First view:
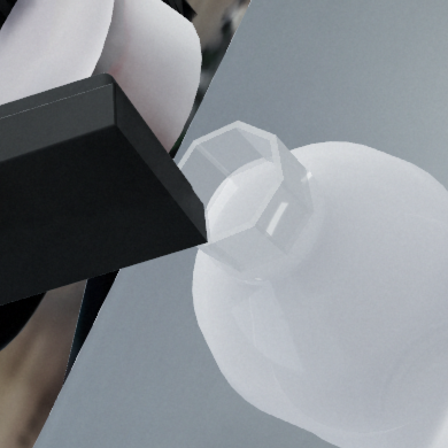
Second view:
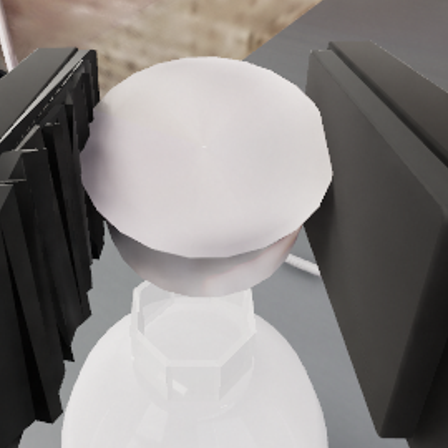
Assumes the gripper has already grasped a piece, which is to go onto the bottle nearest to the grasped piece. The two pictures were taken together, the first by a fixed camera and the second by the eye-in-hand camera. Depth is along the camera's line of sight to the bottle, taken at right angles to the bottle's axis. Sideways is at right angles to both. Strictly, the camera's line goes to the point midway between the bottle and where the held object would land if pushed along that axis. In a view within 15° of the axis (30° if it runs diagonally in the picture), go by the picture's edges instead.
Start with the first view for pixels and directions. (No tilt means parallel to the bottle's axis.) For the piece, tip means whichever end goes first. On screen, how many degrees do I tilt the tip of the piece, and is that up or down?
13°, down
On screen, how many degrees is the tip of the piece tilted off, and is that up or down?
13°, up
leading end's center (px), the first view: (132, 104)
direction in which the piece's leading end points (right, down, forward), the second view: [0.04, 0.57, 0.82]
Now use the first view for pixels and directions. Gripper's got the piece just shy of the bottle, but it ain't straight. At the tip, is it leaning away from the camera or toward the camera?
Toward
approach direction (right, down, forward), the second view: [0.03, 0.77, 0.64]
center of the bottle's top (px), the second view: (192, 309)
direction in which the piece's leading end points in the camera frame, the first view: [0.64, 0.28, 0.72]
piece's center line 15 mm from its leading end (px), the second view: (204, 149)
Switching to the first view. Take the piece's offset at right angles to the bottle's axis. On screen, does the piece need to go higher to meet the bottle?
Yes
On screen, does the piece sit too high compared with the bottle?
No
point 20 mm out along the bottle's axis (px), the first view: (160, 124)
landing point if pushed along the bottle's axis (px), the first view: (225, 188)
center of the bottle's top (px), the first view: (222, 181)
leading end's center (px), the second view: (202, 206)
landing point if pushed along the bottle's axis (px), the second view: (201, 308)
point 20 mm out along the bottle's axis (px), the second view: (192, 241)
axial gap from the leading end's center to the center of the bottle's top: 28 mm
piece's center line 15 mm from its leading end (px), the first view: (48, 59)
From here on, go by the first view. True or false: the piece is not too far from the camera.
True
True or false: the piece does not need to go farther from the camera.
False
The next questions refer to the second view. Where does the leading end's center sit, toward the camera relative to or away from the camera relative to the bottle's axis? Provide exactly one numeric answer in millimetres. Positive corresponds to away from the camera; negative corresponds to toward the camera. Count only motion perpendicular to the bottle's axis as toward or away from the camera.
0
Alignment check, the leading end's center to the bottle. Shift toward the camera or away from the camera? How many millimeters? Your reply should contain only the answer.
0 mm
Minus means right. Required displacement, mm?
2 mm
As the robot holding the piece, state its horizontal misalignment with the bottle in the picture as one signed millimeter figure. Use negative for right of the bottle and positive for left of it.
-2 mm
